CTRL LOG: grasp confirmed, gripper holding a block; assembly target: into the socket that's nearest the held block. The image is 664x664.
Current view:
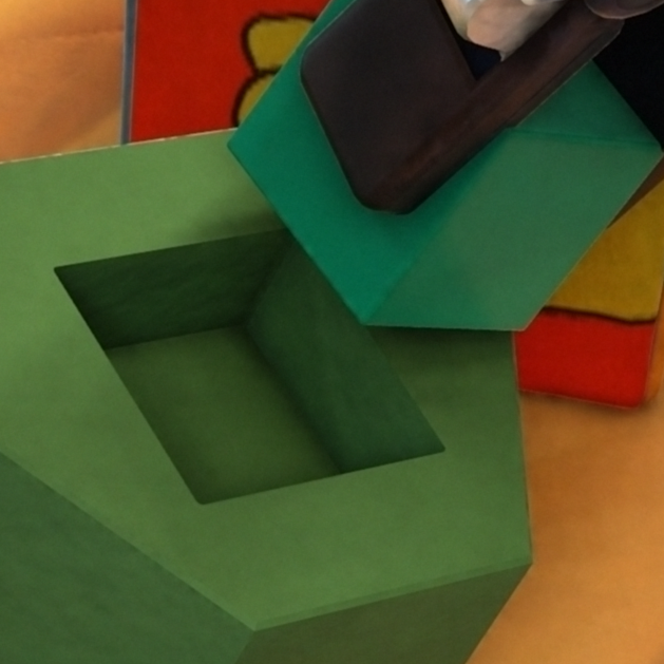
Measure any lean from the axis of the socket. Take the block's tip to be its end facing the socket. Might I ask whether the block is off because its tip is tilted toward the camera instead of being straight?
Yes
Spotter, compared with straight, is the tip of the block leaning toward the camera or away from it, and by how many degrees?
Toward the camera, 14°
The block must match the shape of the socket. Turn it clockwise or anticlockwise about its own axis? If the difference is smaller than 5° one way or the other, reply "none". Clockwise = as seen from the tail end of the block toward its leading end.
none
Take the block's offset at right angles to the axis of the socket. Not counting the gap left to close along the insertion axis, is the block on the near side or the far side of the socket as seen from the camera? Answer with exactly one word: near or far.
far
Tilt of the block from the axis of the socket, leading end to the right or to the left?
left
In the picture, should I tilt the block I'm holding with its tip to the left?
No
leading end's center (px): (375, 239)
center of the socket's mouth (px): (250, 359)
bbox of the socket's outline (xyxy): [51, 226, 447, 505]
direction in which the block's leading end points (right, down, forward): [-0.56, 0.71, 0.43]
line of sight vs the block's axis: 65°
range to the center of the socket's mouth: 43.3 cm
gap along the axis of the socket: 9.0 mm
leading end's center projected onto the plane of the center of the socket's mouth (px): (345, 291)
